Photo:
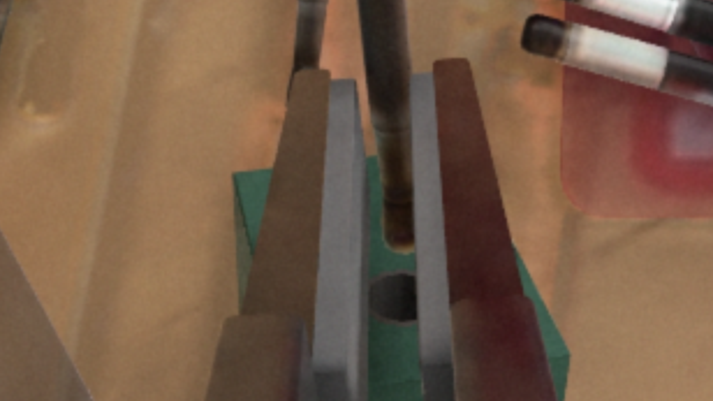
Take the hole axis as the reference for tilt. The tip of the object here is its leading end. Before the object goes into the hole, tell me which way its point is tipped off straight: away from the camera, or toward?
Away
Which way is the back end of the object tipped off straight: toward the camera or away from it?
The back end is tipped toward the camera.
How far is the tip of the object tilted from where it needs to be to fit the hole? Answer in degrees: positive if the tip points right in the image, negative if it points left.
+6°
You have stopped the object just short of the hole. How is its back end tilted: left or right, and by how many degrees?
Left, 6°
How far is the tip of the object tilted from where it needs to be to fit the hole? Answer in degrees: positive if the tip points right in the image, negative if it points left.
+6°
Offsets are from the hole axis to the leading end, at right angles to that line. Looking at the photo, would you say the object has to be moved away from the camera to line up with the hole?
No
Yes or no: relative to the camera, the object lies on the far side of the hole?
Yes
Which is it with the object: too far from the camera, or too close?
Too far from the camera, 1.6 mm.
